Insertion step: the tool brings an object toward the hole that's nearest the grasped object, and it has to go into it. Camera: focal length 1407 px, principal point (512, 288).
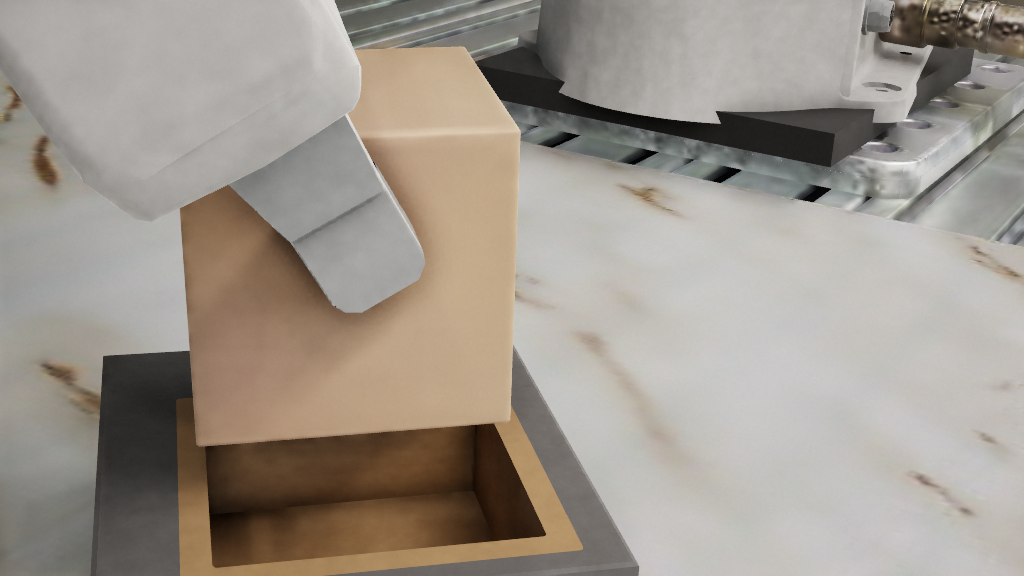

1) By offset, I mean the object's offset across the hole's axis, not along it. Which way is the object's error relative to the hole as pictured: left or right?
Left

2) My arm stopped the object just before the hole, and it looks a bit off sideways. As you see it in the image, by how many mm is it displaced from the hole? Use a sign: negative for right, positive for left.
+3.6 mm

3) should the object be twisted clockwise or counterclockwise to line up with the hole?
counterclockwise

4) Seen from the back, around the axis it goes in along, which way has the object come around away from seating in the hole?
Clockwise

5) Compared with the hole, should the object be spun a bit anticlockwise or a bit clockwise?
anticlockwise

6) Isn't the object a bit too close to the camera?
No

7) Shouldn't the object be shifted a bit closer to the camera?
Yes
